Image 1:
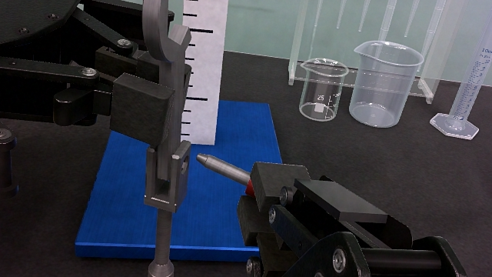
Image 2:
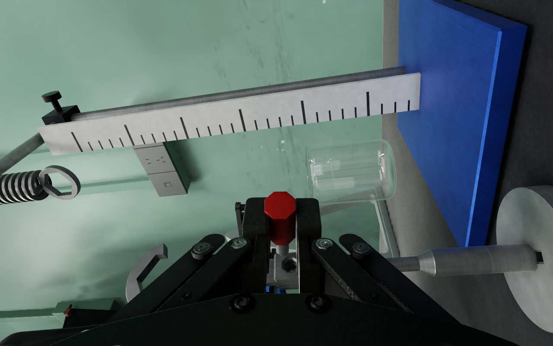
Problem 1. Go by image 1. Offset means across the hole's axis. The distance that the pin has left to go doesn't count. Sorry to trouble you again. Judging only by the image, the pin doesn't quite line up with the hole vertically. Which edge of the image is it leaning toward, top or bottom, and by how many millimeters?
Top, 4.1 mm
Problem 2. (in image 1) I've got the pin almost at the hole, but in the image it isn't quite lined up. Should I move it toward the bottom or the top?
bottom
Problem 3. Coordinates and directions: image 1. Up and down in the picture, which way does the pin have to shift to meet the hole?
Down
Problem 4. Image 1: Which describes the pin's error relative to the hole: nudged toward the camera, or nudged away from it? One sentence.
It's nudged away from the camera.
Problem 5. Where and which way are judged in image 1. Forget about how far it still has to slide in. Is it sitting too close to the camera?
No
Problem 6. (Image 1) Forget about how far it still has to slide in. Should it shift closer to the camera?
Yes
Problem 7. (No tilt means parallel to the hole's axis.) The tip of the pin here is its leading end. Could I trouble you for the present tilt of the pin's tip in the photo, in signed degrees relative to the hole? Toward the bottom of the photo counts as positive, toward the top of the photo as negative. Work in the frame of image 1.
-9°
